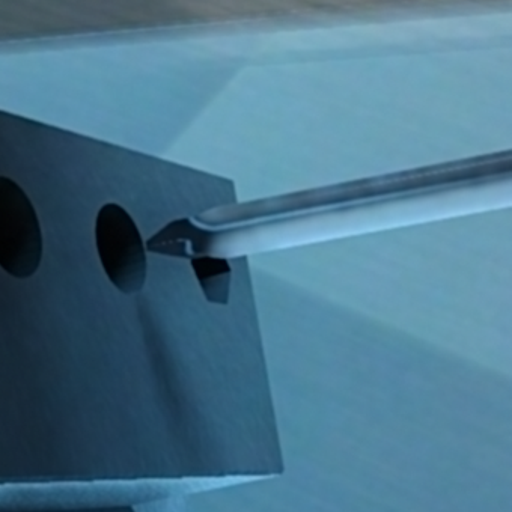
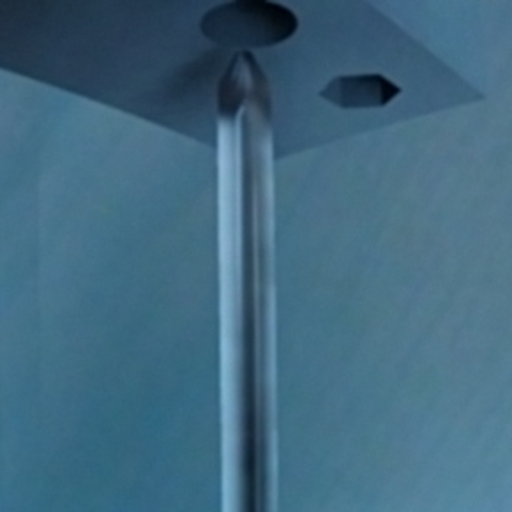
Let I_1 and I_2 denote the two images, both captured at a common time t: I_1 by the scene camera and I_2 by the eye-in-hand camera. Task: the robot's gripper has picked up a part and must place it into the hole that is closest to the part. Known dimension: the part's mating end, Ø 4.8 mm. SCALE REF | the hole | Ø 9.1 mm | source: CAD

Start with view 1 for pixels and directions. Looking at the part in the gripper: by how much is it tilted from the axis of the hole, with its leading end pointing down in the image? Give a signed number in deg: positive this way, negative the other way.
-5

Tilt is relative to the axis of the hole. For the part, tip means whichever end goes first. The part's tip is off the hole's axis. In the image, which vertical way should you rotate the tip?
Down

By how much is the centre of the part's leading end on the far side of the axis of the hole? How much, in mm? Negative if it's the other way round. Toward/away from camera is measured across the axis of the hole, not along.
-0.3

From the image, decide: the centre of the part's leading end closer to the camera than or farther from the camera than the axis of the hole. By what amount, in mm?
0.3 mm closer

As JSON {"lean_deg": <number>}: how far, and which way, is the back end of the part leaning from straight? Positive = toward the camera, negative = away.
{"lean_deg": -2}

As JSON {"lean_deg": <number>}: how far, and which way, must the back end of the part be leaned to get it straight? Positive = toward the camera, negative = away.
{"lean_deg": 2}
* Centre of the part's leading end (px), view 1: [147, 246]
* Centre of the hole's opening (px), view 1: [121, 249]
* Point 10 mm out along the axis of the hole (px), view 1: [211, 222]
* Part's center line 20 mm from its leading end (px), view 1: [343, 209]
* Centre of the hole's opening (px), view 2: [248, 24]
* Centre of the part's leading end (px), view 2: [243, 51]
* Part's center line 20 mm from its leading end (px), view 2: [247, 246]
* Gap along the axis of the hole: 3.0 mm
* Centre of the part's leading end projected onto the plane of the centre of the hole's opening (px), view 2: [242, 26]
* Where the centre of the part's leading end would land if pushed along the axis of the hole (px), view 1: [121, 254]
